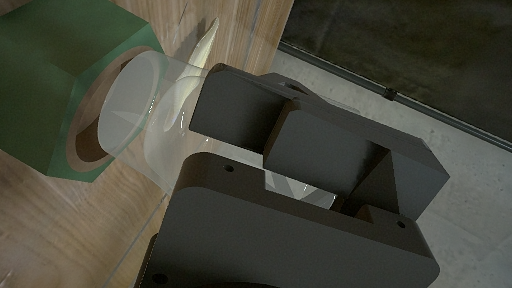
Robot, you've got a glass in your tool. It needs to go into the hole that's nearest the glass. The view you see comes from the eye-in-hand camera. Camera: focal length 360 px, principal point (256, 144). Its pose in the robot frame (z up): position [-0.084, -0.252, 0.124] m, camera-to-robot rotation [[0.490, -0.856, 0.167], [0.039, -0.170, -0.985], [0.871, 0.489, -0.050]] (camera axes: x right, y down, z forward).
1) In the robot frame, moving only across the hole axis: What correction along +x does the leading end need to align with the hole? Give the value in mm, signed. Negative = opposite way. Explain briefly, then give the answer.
Move toward the bottom of the picture ≈ 7.4 mm, along [-1.00, -0.08, 0.00]
Move to the far side ≈ 0.5 mm, along [0.08, -1.00, 0.00]
x: 7.4 × -1.0 + 0.5 × 0.08 = -7.4 mm
Final answer: -7.4
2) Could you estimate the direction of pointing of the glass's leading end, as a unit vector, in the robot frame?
[-0.06, -0.01, -1.00]
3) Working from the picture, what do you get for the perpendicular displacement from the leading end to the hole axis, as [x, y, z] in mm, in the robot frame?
[-7.4, -1.1, 0.0]
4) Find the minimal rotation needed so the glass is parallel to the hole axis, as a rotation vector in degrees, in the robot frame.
[1, -4, 0]
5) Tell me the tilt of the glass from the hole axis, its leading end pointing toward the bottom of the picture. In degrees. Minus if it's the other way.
4
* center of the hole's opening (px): (118, 110)
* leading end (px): (131, 101)
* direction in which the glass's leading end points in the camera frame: [-0.90, -0.43, 0.05]
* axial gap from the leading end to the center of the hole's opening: 3.2 mm
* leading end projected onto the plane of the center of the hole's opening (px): (125, 98)
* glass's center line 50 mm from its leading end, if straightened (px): (214, 148)
